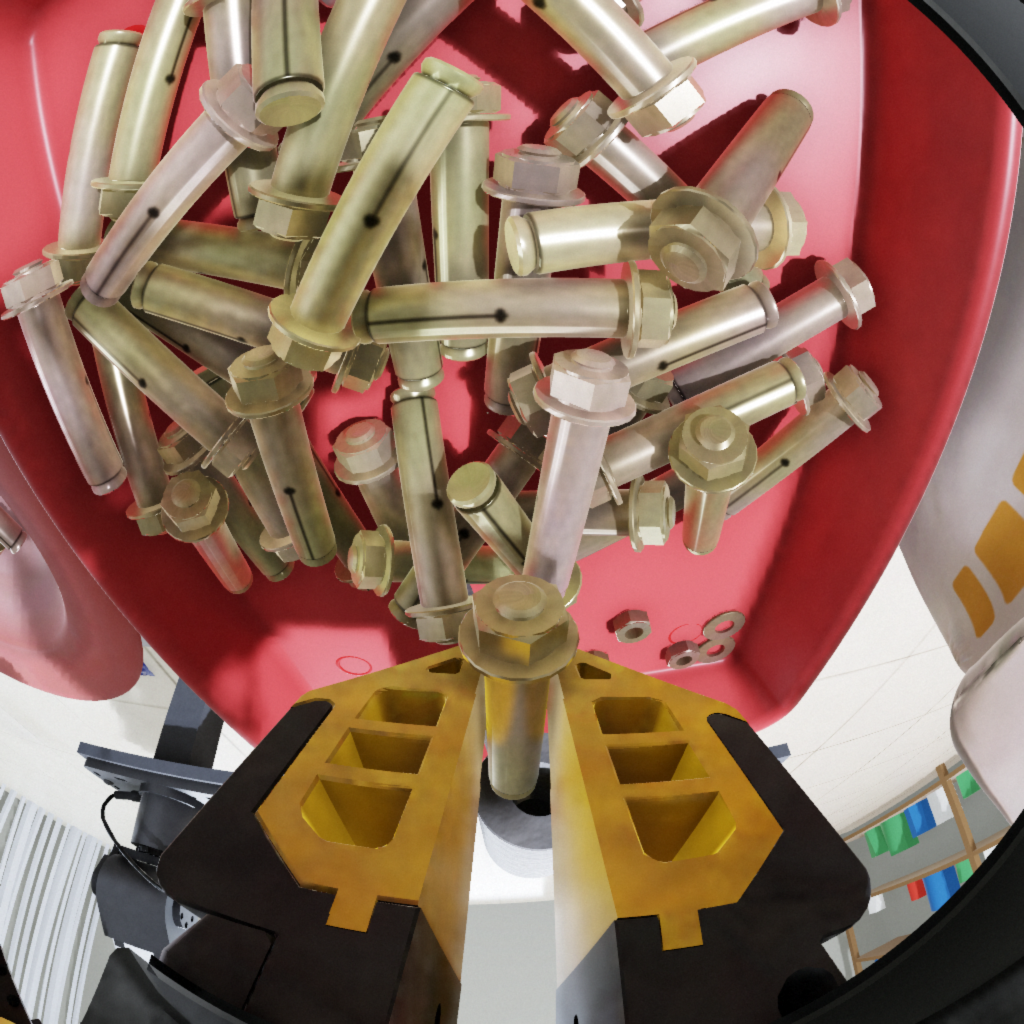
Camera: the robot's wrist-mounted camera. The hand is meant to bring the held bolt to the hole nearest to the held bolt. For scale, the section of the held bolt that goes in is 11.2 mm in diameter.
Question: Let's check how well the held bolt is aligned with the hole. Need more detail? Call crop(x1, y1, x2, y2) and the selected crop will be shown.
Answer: crop(420, 630, 640, 850)
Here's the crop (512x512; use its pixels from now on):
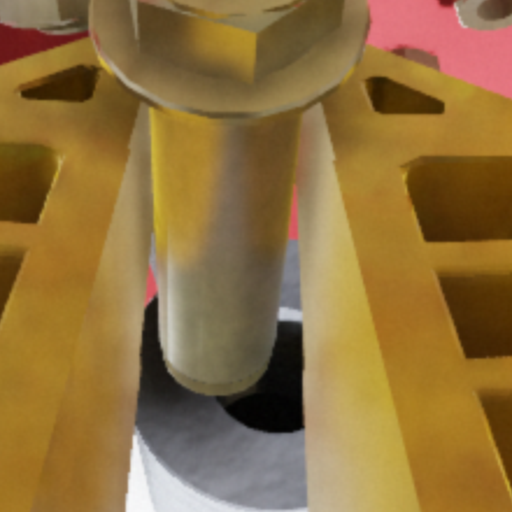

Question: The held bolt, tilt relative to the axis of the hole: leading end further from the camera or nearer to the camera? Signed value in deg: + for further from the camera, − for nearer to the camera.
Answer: -8

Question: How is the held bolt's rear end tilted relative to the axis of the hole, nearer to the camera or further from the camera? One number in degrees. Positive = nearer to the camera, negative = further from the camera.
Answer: -8
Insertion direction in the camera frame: [0.00, 0.76, 0.66]

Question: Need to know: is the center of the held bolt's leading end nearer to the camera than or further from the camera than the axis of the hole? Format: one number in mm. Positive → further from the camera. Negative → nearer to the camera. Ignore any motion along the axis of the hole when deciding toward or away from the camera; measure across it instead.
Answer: -2.0
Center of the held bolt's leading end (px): (216, 350)
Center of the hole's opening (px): (278, 369)
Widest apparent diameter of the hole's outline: 139 px
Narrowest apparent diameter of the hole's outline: 125 px
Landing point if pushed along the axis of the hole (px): (216, 381)
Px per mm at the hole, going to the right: 9.2
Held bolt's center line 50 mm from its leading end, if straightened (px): (220, 105)
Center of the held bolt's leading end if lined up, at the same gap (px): (283, 337)
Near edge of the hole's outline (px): (273, 433)
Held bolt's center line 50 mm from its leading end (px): (229, 27)
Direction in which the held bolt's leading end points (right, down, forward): [-0.01, 0.84, 0.55]
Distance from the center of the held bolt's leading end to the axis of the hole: 6.9 mm
